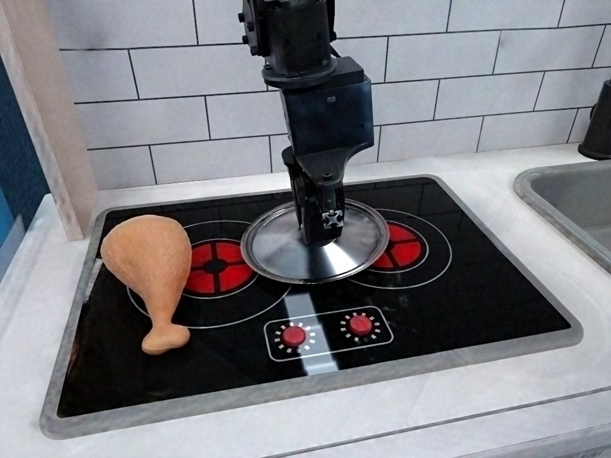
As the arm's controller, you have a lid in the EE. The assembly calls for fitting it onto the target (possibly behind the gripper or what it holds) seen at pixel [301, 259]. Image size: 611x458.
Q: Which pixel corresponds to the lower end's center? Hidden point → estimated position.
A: [314, 239]
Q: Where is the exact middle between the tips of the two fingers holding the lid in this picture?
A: [319, 231]
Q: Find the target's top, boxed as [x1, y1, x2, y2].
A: [53, 175, 575, 421]
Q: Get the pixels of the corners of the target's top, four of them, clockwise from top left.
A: [106, 210], [431, 175], [575, 328], [53, 421]
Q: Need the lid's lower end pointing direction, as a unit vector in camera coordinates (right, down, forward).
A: [0.11, 0.82, 0.56]
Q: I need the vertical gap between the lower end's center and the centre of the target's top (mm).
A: 6 mm
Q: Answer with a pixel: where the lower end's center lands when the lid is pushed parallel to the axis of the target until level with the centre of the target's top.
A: [314, 246]
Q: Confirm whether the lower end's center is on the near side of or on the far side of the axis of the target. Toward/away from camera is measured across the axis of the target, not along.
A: Far side
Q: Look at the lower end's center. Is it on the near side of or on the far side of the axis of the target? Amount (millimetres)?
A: Far side, 15 mm
